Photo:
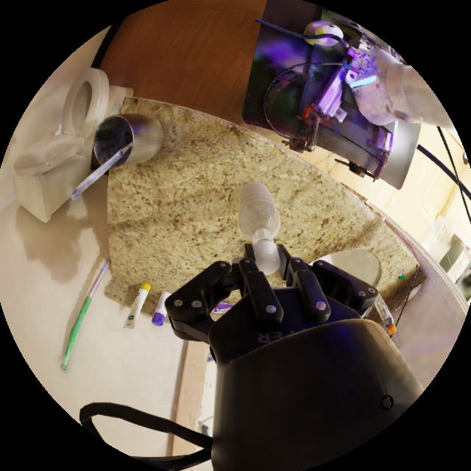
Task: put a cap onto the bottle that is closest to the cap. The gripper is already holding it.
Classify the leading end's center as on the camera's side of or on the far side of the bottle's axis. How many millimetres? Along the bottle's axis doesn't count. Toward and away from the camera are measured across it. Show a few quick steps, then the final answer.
Leading end at (263, 250), bottle at (264, 245)
Gap along the axis ≈ 13.9 mm
Pushed straight on, it lands at (262, 242)
Its miss has a component of 3.3 px towards the camera
Scale that way ≈ 0.73 px/mm
Offset = 3.3 / 0.73 = 4.5 mm
Answer: 4.5 mm to the camera's side
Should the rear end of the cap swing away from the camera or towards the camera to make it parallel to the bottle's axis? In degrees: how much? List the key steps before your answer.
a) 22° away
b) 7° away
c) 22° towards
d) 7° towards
Leading end at (263, 250)
20 mm back along its center line: (266, 265)
If it were straight, that would be at (265, 264)
The difference has a component of 1.9 px away from the camera
At about 0.77 px/mm, that's 1.9 / 0.77 = 2.5 mm
Its rear end leans asin(2.5 / 20) = 7° that way, so its leading end points towards the camera
Answer: d
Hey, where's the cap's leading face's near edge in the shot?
(261, 240)
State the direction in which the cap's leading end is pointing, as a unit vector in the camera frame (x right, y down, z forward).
[-0.01, -0.64, 0.76]
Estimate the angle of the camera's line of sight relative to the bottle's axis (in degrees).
38
